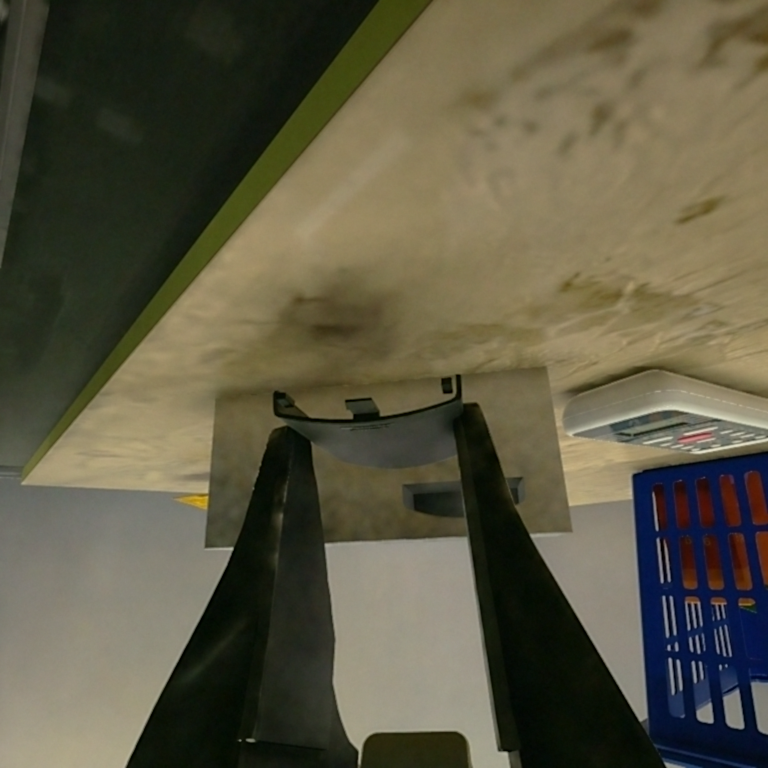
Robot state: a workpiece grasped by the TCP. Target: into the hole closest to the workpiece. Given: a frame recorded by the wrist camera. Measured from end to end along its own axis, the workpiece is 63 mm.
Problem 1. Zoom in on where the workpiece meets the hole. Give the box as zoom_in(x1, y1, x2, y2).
zoom_in(210, 270, 560, 620)
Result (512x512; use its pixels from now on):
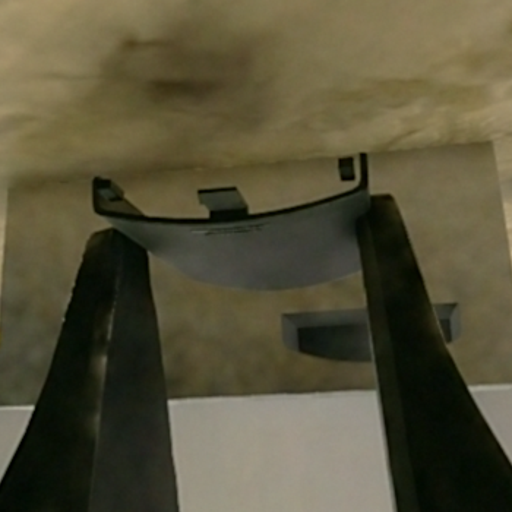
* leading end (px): [281, 271]
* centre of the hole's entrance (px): [370, 334]
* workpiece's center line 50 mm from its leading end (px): [235, 207]
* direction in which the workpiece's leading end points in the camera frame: [0.16, 0.32, 0.93]
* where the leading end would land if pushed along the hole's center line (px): [299, 294]

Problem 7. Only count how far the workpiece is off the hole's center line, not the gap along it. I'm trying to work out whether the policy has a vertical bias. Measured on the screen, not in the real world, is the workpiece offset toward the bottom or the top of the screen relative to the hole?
Top

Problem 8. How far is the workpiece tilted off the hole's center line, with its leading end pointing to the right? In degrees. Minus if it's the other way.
-1
